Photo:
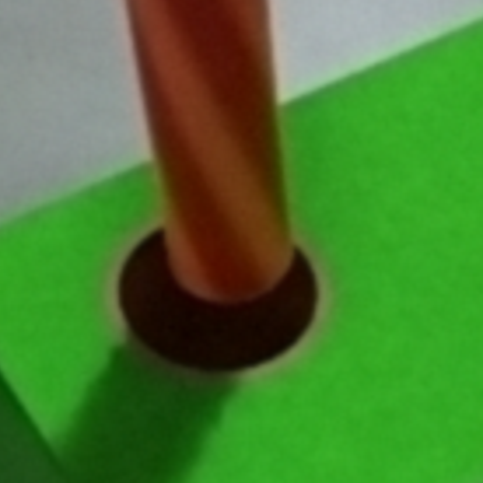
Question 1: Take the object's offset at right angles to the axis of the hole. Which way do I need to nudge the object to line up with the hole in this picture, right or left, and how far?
Left, 0.8 mm
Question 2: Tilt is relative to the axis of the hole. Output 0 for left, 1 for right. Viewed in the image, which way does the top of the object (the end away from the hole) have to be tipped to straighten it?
1
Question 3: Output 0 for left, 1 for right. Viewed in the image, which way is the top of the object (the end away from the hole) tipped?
0
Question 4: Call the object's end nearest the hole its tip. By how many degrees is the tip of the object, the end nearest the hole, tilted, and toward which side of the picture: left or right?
7.1° to the right
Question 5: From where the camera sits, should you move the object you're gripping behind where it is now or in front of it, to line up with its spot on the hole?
In front
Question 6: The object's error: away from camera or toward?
Away from the camera.
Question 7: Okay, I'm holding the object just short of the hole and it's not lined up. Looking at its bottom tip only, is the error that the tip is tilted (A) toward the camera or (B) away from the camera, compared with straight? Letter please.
A
